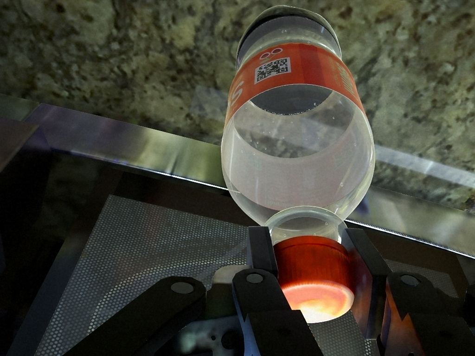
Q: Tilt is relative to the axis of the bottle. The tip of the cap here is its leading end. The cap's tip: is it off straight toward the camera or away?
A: Toward, by 11°.
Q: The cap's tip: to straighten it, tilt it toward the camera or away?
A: Away, by 11°.
